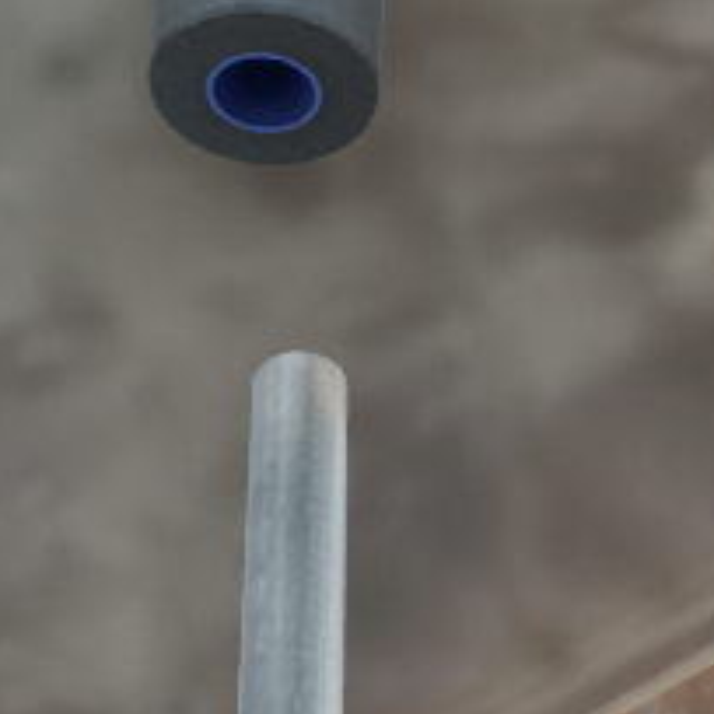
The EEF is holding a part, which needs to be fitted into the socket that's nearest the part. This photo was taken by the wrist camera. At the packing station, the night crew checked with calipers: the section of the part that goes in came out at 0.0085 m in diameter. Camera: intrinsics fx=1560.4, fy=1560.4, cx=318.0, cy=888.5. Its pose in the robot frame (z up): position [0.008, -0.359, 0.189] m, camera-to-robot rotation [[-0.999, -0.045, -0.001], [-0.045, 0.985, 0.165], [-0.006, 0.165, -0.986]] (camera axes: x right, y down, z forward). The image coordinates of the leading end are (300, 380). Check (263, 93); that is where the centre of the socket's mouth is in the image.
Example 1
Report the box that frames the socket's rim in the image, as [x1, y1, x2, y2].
[212, 57, 315, 127]
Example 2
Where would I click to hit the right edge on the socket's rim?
(316, 97)
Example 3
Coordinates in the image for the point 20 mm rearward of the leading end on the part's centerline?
(294, 562)
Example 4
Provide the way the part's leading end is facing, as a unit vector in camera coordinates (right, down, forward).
[0.02, -0.90, 0.44]
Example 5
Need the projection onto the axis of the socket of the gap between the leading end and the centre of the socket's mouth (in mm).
28
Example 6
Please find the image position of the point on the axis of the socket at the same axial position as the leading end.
(248, 377)
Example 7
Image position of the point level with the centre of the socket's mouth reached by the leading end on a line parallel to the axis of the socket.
(314, 96)
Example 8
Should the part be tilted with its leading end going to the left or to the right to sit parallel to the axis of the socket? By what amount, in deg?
0°
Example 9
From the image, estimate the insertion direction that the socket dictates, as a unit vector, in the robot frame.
[0.00, -0.95, -0.33]
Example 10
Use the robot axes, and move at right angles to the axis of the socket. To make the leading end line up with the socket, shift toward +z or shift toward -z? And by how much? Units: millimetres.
0 mm
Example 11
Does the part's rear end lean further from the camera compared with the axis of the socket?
no
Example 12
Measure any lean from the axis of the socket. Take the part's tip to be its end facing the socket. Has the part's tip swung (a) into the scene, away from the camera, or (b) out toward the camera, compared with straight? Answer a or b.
a
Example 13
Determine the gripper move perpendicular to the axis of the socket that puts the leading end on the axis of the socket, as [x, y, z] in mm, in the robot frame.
[4.6, 0.0, 0.0]
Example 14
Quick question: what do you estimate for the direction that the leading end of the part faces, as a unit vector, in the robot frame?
[0.02, -0.81, -0.58]
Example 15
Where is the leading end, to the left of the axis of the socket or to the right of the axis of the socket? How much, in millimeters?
5 mm right
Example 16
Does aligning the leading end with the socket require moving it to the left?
yes
